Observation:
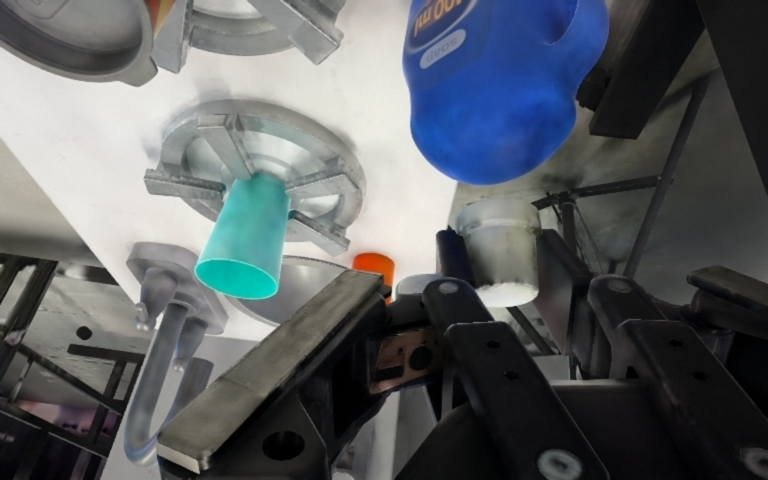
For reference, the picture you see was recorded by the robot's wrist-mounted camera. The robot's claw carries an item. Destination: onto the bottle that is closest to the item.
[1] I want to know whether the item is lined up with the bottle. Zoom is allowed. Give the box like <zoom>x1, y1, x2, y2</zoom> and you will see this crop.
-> <zoom>370, 120, 600, 350</zoom>
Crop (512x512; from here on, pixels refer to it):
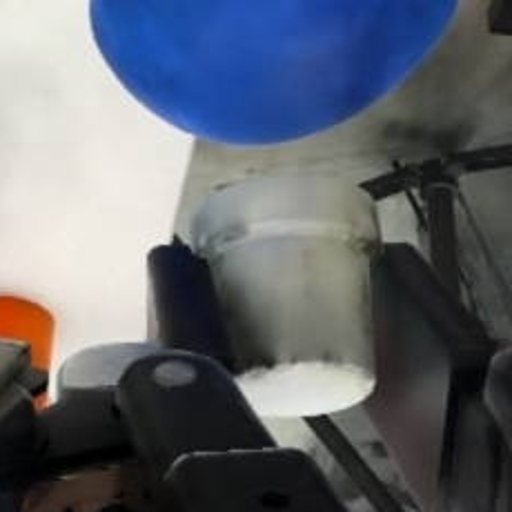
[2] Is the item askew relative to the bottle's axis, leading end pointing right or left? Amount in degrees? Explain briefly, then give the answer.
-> Leading end at (280, 220)
20 mm back along its center line: (294, 357)
If it were straight, that would be at (280, 349)
The difference has a component of 13.4 px right
At about 8.03 px/mm, that's 13.4 / 8.03 = 1.7 mm
Its back end leans asin(1.7 / 20) = 5° that way, so its leading end points left
Answer: left, 5°
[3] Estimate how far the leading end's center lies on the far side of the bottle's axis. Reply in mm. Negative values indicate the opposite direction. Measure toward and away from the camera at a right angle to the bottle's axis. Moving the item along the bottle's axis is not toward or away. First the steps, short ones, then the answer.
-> Leading end at (280, 220), bottle at (280, 107)
Gap along the axis ≈ 15.9 mm
Pushed straight on, it lands at (281, 129)
Its miss has a component of 22.5 px to the far side
Scale that way ≈ 4.59 px/mm
Offset = 22.5 / 4.59 = 4.9 mm
Answer: 4.9
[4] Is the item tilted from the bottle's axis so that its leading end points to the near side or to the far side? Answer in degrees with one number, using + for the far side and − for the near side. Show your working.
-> If it were straight, the item would be seen about 55° from end-on
It's seen about 61° from end-on
Its back end leans 61 - 55 = 6° to the far side, so its leading end points to the near side
Answer: -6
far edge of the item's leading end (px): (280, 263)
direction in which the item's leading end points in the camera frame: [0.01, -0.89, 0.45]
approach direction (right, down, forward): [0.11, -0.84, 0.53]
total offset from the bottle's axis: 4.9 mm
